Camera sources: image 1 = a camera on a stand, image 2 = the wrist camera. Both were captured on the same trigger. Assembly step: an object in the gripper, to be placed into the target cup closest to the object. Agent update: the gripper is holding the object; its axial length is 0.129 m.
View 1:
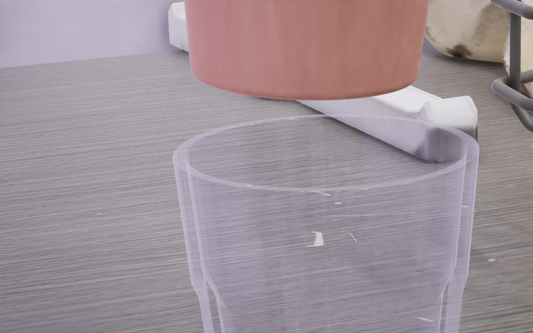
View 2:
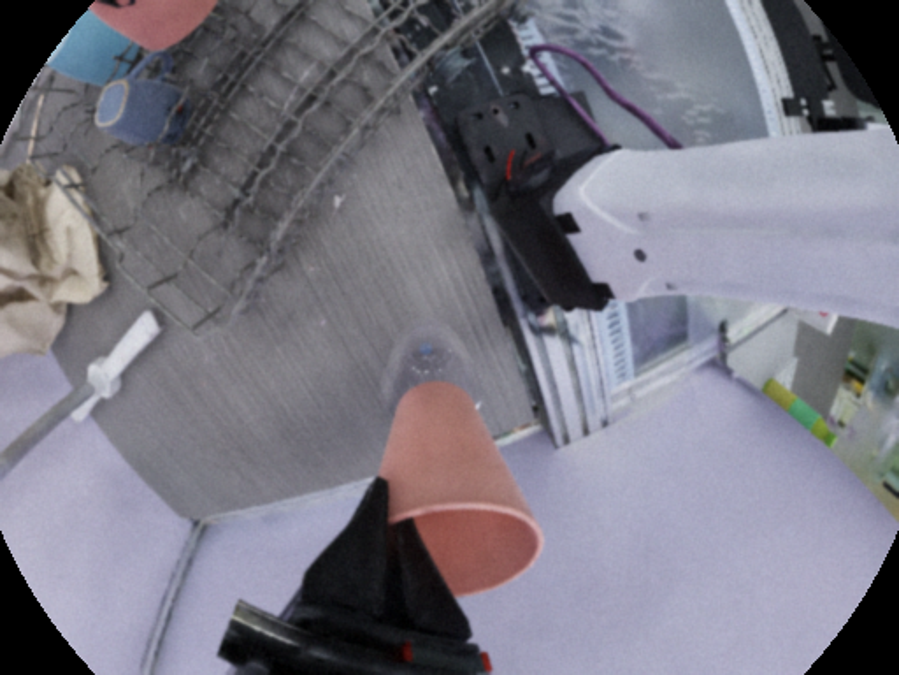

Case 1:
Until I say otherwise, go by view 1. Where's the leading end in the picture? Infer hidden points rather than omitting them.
(304, 79)
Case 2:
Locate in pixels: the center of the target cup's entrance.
(325, 149)
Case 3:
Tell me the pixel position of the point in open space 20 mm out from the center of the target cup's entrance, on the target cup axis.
(323, 77)
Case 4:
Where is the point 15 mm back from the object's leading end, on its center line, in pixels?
(305, 24)
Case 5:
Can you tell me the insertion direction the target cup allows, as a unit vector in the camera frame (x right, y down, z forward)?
[0.04, 0.96, 0.26]
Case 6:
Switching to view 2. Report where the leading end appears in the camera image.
(435, 414)
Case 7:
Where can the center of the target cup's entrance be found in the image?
(432, 394)
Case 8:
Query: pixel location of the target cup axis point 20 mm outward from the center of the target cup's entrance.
(433, 409)
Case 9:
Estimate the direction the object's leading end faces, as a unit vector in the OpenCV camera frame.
[-0.10, -0.36, 0.93]
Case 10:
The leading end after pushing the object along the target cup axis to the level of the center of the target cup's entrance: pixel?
(434, 399)
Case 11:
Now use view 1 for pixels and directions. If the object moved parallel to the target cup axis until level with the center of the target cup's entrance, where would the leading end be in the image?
(306, 151)
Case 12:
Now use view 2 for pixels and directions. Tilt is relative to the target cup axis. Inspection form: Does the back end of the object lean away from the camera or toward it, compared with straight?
The back end leans 3° toward the camera.
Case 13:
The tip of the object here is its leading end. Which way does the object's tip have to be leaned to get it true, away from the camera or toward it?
Toward
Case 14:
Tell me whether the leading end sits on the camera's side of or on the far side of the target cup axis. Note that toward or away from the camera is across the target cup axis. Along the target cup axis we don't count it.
Far side
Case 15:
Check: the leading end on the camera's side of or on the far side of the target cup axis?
Far side
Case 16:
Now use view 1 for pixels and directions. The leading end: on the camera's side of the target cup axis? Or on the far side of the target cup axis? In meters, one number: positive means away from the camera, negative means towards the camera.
-0.0013
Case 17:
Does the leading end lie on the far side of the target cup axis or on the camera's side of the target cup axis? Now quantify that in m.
Camera's side, 0.0013 m
